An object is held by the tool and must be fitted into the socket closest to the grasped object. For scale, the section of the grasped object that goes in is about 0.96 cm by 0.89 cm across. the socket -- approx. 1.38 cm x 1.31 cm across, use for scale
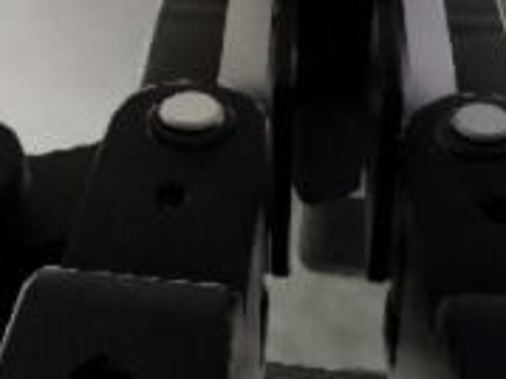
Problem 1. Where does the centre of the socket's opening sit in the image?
(349, 235)
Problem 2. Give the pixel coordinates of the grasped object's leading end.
(322, 176)
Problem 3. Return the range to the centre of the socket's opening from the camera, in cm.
14.4 cm
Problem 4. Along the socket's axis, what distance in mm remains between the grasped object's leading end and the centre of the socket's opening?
6.4 mm
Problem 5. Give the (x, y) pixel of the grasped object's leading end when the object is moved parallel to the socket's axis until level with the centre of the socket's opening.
(320, 201)
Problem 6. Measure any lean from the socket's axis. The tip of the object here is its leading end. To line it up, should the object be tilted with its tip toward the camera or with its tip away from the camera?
Tilt it 4° with its tip toward the camera.
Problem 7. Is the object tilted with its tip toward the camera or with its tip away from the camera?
It's tilted 4° with its tip away from the camera.
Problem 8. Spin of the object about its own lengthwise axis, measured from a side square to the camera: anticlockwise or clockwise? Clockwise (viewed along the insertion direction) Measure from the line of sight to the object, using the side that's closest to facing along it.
Anticlockwise
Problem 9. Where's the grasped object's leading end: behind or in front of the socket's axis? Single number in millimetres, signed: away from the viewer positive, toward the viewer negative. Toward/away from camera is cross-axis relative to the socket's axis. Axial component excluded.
5.1
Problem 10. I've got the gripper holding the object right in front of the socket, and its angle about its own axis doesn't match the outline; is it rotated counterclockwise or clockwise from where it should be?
It's rotated 29° counterclockwise from where it should be.
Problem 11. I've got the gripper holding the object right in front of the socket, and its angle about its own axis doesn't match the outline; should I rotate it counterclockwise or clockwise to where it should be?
Rotate it 29° clockwise.
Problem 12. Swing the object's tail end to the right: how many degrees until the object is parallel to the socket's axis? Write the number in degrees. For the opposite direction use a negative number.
1
